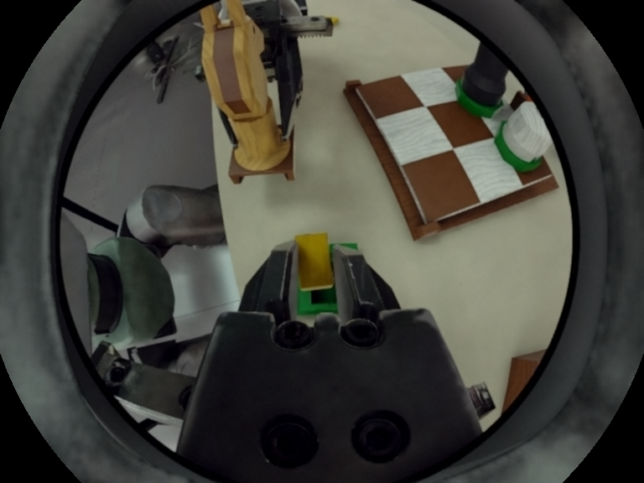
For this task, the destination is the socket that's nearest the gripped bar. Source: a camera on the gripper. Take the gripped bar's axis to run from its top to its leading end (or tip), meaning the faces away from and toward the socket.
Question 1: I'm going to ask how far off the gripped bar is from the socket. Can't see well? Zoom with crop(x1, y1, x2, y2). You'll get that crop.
crop(250, 200, 370, 320)
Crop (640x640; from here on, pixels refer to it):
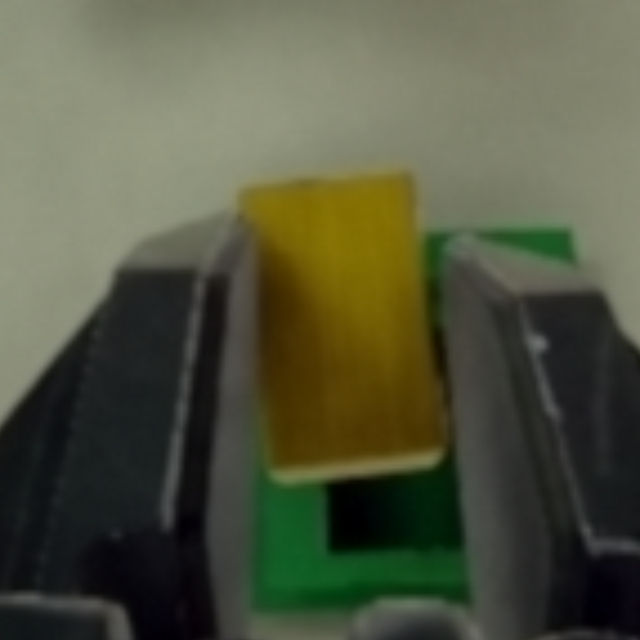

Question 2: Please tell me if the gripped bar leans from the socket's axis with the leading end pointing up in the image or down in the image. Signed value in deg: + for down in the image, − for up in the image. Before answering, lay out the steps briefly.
Leading end at [341, 343]
10 mm back along its center line: [341, 325]
If it were straight, that would be at [339, 326]
The difference has a component of 1.1 px up in the image
At about 10.87 px/mm, that's 1.1 / 10.87 = 0.1 mm
Its top leans asin(0.1 / 10) = 1° that way, so its leading end points down in the image
So: 1

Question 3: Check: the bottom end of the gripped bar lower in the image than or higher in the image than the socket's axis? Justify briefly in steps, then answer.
Leading end at [341, 343], socket at [397, 427]
Gap along the axis ≈ 15.1 mm
Pushed straight in, it lands at [344, 365]
Its miss has a component of 61.5 px up in the image
Scale that way ≈ 9.02 px/mm
Offset = 61.5 / 9.02 = 6.8 mm
So: higher

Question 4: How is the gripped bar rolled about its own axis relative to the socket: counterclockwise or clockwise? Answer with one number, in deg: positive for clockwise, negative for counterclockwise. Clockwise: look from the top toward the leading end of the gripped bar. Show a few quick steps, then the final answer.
Across its leading end, its midline runs from [260, 352] to [422, 334]
Matched to the socket, that would run from [260, 345] to [422, 341]
So it's rolled about 5° counterclockwise
So: -5
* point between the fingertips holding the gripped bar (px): [341, 269]
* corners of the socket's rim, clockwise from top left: [313, 305], [472, 300], [483, 549], [320, 555]
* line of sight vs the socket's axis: 6°
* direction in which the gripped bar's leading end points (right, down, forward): [-0.03, 0.27, 0.96]
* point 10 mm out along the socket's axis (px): [400, 418]
